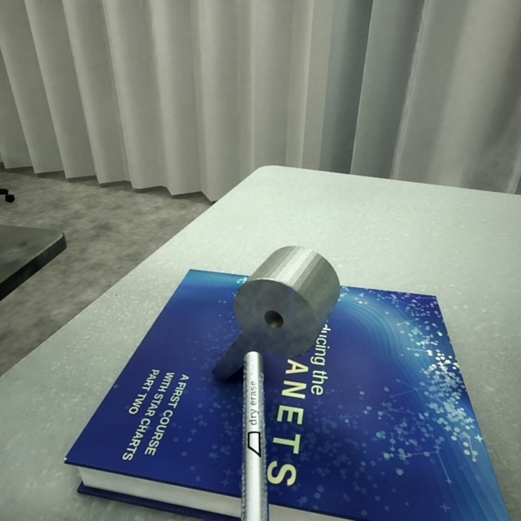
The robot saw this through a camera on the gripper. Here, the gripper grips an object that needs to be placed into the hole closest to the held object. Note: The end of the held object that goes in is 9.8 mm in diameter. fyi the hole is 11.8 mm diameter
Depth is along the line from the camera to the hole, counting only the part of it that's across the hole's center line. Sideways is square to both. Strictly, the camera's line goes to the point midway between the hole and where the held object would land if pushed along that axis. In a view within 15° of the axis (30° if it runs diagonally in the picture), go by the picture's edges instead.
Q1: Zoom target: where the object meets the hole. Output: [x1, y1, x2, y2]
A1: [180, 280, 330, 430]
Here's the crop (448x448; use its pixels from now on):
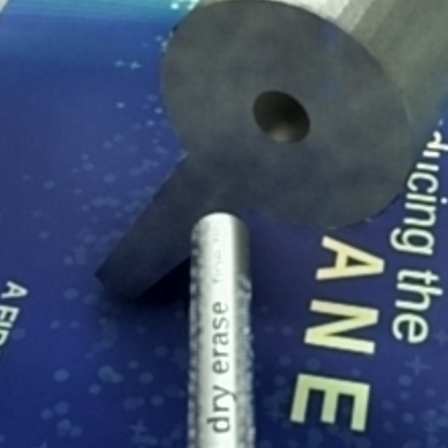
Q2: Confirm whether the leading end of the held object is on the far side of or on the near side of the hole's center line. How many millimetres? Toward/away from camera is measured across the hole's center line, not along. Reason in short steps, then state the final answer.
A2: Leading end at (220, 232), hole at (281, 117)
Gap along the axis ≈ 27.5 mm
Pushed straight in, it lands at (285, 139)
Its miss has a component of 15.8 px to the far side
Scale that way ≈ 3.84 px/mm
Offset = 15.8 / 3.84 = 4.1 mm
=> 4.1 mm to the far side
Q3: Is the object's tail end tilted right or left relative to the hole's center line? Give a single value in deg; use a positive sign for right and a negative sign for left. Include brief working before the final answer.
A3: Leading end at (220, 232)
30 mm back along its center line: (221, 374)
If it were straight, that would be at (132, 358)
The difference has a component of 82.2 px right
At about 6.73 px/mm, that's 82.2 / 6.73 = 12.2 mm
Its tail end leans asin(12.2 / 30) = 24° that way, so its leading end points left
=> +24
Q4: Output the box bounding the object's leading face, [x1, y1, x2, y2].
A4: [191, 210, 248, 253]
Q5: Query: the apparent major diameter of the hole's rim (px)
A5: 63
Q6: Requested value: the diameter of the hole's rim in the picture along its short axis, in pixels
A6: 46
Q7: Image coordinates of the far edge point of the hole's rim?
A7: (268, 135)
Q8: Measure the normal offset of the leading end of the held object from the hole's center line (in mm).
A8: 5.2
